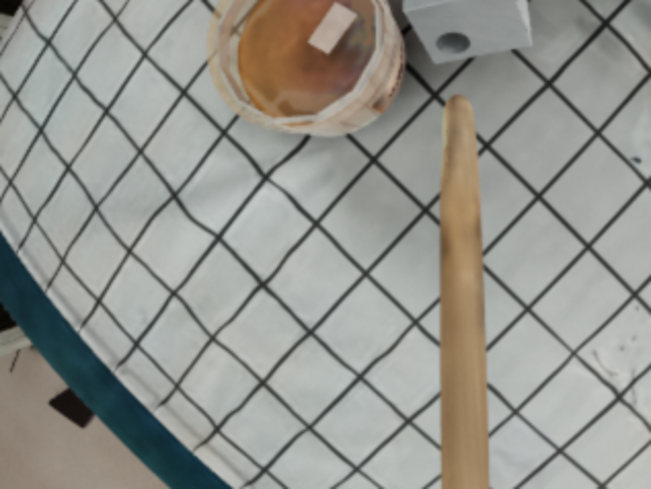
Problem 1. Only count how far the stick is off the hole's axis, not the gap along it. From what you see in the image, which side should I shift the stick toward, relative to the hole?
The left
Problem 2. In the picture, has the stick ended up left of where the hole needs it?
No
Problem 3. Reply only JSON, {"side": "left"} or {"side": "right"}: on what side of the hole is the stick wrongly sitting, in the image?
{"side": "right"}
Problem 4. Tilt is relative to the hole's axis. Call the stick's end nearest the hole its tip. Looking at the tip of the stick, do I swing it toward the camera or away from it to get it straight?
Toward
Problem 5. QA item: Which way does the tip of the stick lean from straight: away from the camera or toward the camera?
The tip leans 2° away from the camera.
